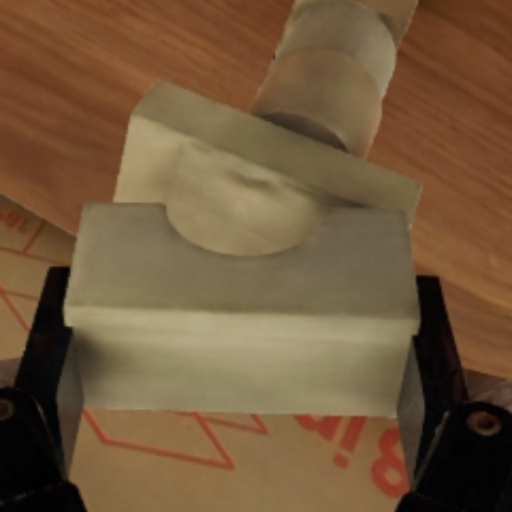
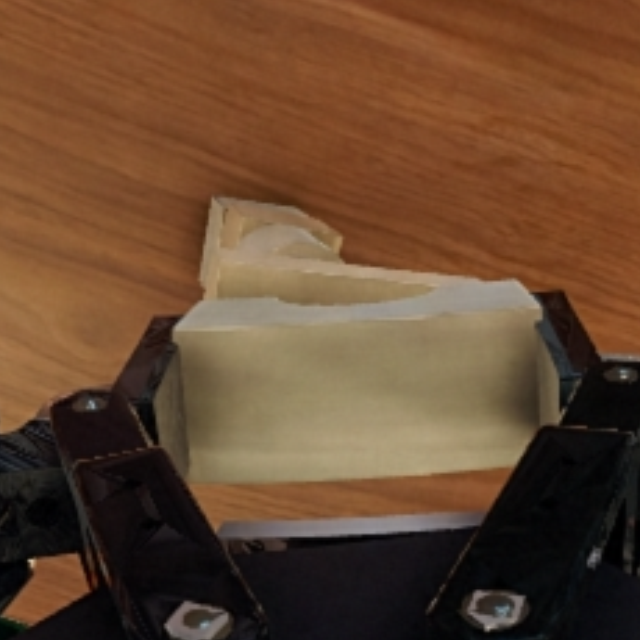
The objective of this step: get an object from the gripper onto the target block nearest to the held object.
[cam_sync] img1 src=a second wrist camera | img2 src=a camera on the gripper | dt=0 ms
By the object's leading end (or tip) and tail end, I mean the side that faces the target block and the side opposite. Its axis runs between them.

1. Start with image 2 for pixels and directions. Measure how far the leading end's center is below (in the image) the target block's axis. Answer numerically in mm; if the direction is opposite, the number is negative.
0.1
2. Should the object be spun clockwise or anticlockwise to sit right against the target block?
clockwise
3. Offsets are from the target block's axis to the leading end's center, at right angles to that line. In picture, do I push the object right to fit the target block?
Yes
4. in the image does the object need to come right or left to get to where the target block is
right
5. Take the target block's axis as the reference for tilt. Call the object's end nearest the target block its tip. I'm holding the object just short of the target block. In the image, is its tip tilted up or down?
Down
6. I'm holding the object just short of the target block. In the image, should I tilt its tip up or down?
Up
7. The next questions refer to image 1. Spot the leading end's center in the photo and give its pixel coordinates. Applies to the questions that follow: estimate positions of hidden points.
(243, 256)
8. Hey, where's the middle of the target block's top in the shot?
(251, 221)
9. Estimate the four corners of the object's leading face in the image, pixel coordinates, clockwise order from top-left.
(83, 199), (407, 207), (389, 308), (97, 300)
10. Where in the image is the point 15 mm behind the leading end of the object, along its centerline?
(241, 312)
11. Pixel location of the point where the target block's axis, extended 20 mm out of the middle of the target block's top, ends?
(222, 280)
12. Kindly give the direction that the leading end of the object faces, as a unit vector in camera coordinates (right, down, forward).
[0.04, -0.73, 0.69]
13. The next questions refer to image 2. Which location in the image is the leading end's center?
(362, 362)
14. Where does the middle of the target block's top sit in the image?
(355, 344)
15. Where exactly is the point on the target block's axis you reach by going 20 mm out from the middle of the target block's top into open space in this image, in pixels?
(383, 374)
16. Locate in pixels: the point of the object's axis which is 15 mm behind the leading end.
(362, 381)
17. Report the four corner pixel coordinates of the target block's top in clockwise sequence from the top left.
(219, 258), (503, 289), (478, 417), (197, 397)
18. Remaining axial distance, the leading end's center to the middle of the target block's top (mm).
11.6 mm
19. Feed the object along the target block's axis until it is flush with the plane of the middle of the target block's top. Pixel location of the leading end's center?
(347, 345)
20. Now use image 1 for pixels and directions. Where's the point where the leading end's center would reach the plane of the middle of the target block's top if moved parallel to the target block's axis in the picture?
(259, 222)
